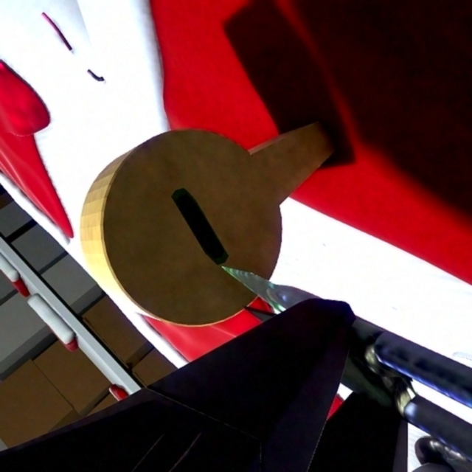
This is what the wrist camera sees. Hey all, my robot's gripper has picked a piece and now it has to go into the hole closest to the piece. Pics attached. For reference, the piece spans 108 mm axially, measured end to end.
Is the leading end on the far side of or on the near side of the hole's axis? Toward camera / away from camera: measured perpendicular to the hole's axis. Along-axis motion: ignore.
Far side
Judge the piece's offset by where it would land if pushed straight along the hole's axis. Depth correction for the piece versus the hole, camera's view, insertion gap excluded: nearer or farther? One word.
nearer
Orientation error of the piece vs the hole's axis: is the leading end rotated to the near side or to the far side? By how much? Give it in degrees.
Far side, 2°
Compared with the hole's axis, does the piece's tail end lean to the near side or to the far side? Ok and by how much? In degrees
Near side, 2°
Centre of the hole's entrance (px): (200, 227)
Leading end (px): (231, 285)
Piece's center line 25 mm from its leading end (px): (274, 309)
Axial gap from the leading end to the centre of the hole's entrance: 1.9 mm
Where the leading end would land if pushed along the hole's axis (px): (228, 285)
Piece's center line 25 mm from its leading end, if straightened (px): (278, 292)
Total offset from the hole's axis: 19.1 mm
